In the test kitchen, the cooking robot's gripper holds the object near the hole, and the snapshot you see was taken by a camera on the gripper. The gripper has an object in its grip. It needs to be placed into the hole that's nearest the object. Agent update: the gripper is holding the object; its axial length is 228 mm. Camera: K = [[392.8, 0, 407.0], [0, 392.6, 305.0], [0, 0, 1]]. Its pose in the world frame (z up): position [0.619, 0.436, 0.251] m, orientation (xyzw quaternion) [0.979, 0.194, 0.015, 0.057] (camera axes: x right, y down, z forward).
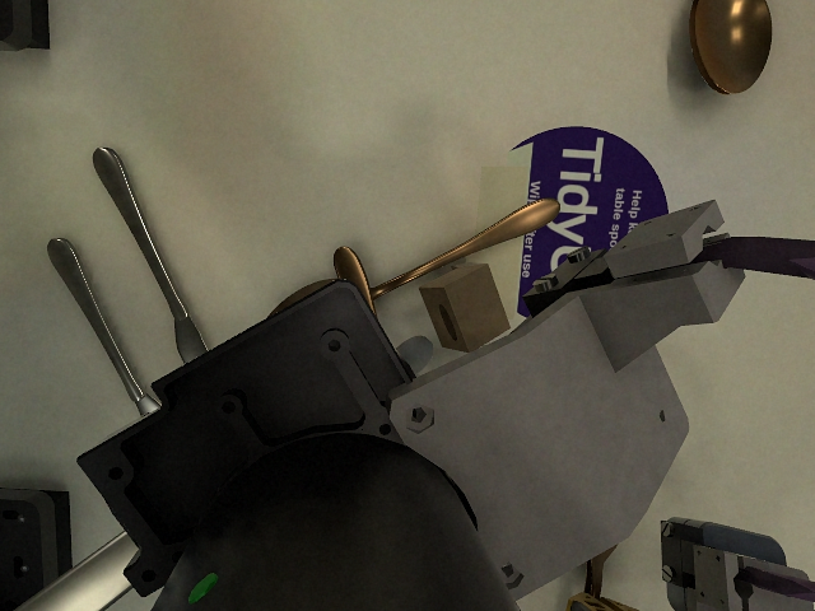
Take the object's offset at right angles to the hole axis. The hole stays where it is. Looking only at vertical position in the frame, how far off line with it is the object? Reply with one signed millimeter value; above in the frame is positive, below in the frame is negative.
-4 mm
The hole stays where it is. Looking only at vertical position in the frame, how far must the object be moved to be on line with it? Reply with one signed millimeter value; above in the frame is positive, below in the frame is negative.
+4 mm
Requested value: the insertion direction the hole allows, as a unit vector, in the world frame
[0.61, 0.66, -0.44]
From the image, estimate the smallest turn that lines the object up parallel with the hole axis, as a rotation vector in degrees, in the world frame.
[2, -4, -4]
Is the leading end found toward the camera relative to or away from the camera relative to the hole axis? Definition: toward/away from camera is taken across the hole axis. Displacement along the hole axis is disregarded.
away
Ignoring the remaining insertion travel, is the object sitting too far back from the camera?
Yes.
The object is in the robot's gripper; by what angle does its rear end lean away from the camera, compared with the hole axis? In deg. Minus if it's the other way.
-2.9
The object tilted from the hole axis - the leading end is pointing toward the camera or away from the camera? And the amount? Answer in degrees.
2.9° away
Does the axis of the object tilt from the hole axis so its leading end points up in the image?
yes
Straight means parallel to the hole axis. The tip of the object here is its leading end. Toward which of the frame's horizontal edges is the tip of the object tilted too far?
Toward the top edge
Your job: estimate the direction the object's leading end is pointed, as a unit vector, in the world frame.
[0.53, 0.69, -0.50]
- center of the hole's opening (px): [447, 322]
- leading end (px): [430, 342]
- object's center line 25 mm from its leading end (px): [391, 371]
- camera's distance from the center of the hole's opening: 19.2 cm
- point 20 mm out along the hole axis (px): [414, 341]
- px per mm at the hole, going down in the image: 2.1
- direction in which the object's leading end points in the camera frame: [0.75, -0.49, 0.45]
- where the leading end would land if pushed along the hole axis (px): [445, 334]
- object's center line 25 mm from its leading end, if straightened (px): [388, 367]
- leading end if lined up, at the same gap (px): [432, 331]
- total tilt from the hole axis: 6.4°
